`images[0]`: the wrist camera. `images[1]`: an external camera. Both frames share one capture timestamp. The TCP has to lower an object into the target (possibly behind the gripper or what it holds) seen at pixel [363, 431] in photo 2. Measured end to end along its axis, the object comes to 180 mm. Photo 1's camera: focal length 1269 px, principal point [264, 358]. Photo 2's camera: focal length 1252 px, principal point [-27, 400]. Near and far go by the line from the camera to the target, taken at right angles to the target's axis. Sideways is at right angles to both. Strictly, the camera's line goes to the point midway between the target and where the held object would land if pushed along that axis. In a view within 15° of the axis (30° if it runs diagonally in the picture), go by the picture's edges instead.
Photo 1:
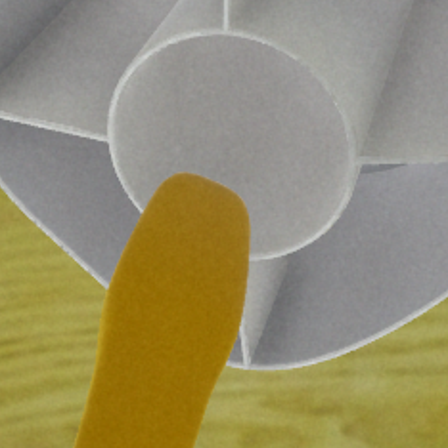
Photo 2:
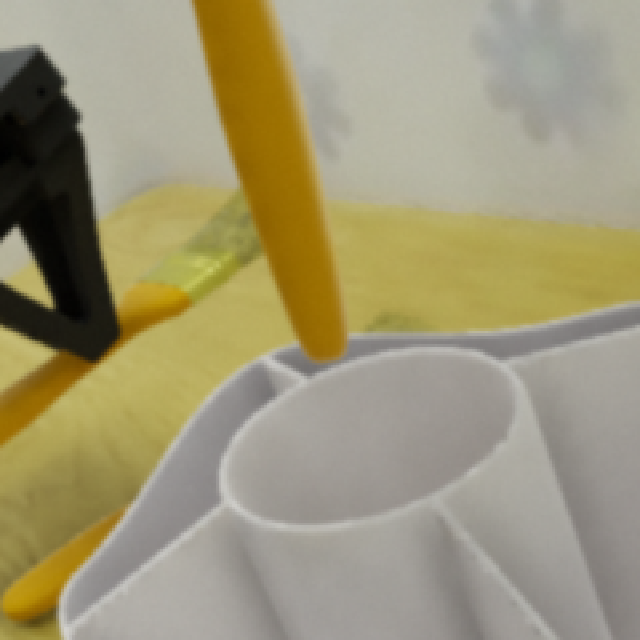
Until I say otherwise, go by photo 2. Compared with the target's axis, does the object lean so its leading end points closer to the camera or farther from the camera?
Farther
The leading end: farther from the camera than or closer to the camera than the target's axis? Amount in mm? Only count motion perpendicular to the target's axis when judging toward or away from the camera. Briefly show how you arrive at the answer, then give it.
Photo 2: leading end at [330, 350], target at [363, 431]
Photo 1: leading end at [208, 189], target at [229, 152]
Let g be the gap along the axis, d the offset away from photo 2's camera, and s the offset to the right in photo 2
s ≈ 0.1 mm
In photo 2 it looks 14.2 mm out along the axis: 0.86 g + 0.51 d = 14.2
In photo 1 it looks -0.3 mm across the axis (right is positive): -0.97 d - 0.24 s = -0.3
Solving: g = 16.3 mm, d = 0.3 mm
=> Farther, 0.3 mm
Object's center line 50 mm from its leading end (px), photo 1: [169, 322]
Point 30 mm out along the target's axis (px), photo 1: [190, 224]
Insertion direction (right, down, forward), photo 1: [0.22, -0.57, 0.79]
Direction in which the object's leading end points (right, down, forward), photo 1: [0.08, -0.53, 0.84]
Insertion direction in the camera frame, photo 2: [0.44, 0.81, 0.38]
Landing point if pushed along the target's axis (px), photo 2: [363, 430]
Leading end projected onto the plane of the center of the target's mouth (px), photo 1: [228, 151]
